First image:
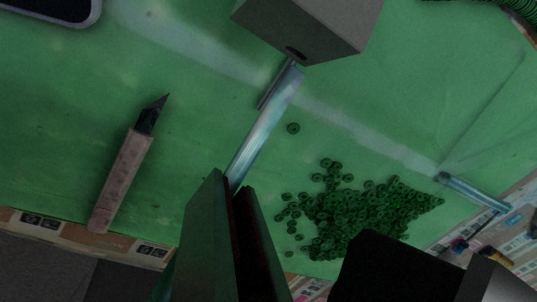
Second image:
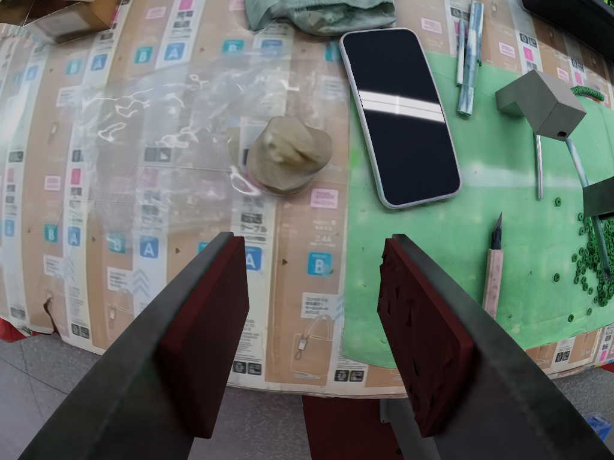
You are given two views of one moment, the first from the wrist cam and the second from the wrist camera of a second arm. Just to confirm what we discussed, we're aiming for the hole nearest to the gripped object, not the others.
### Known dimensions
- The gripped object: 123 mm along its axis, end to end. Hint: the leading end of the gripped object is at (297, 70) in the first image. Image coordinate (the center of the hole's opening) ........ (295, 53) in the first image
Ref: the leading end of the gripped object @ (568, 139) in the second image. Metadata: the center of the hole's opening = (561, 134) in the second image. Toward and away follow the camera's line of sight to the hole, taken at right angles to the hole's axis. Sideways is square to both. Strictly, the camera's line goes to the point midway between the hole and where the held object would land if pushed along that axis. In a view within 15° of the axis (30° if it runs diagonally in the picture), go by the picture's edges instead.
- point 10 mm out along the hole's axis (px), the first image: (286, 74)
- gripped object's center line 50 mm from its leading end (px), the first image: (237, 169)
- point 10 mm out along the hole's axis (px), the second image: (566, 143)
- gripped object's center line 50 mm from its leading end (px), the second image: (586, 188)
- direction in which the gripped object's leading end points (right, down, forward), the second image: [0.14, -0.90, 0.41]
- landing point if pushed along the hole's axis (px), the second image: (565, 134)
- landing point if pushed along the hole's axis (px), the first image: (303, 57)

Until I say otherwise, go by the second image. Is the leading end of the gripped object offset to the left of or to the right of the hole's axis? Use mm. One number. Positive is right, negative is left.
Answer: 2.8

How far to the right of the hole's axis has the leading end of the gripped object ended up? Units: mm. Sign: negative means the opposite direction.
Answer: 2.8

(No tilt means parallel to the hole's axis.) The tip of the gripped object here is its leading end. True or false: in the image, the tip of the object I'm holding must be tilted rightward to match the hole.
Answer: False

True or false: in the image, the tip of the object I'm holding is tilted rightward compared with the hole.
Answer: True

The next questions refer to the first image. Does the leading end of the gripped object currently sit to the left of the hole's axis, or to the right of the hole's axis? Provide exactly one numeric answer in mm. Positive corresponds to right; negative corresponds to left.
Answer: 4.0

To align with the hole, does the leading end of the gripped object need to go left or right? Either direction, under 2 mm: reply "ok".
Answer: left
